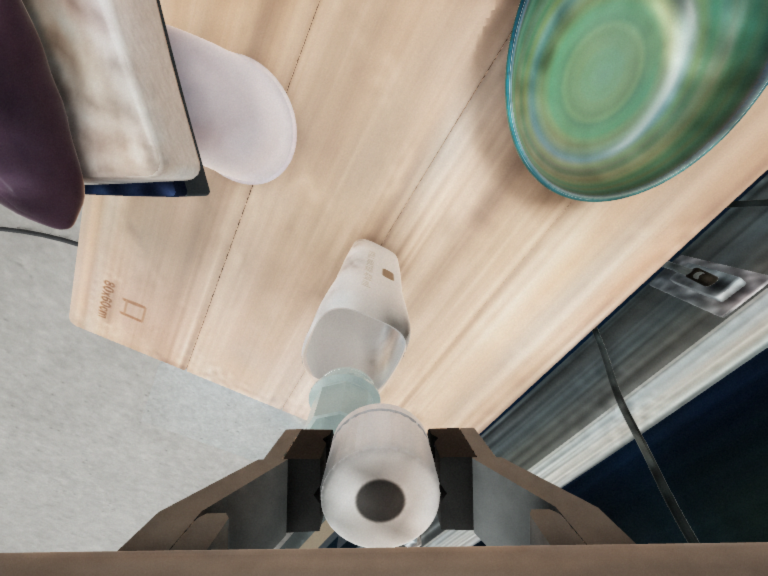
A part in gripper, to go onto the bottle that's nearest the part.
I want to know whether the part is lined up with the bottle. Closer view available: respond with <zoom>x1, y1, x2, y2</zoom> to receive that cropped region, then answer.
<zoom>220, 276, 520, 576</zoom>
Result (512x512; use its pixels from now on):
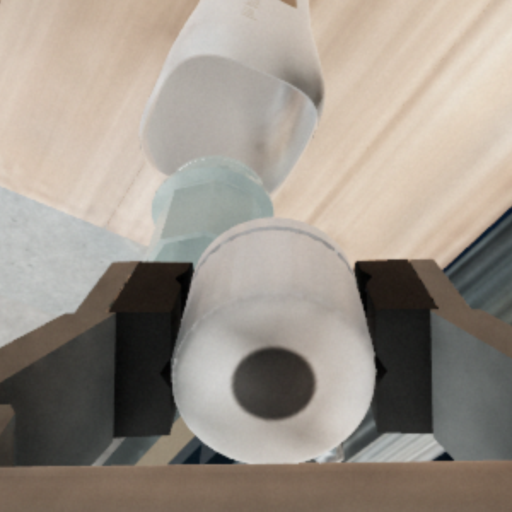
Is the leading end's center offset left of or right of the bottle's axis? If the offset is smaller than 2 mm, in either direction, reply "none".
Right
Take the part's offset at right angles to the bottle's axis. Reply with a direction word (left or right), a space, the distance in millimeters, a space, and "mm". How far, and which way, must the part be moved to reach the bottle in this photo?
left 15 mm
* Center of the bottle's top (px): (202, 274)
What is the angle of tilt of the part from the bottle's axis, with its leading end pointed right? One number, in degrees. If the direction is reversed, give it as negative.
1
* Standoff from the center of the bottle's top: 9 mm
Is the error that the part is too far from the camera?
No
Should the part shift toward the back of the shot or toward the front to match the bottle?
Toward the back
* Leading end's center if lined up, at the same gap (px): (194, 316)
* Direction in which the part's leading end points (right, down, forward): [-0.01, -0.15, 0.99]
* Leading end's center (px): (274, 291)
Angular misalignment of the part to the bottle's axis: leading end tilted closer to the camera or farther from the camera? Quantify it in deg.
Farther, 14°
